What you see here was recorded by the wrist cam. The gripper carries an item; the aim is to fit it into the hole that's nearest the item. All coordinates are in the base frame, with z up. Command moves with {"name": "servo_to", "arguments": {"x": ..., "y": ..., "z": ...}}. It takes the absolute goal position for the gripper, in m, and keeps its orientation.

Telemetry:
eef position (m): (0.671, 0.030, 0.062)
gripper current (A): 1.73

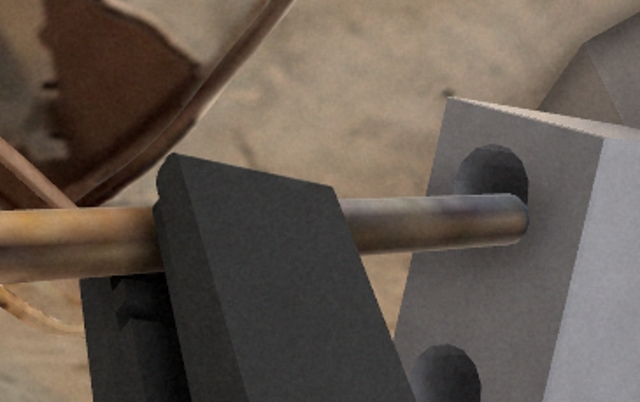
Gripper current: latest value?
1.73 A
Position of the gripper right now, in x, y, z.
(0.671, 0.030, 0.062)
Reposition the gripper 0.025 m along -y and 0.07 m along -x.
{"name": "servo_to", "arguments": {"x": 0.601, "y": 0.005, "z": 0.062}}
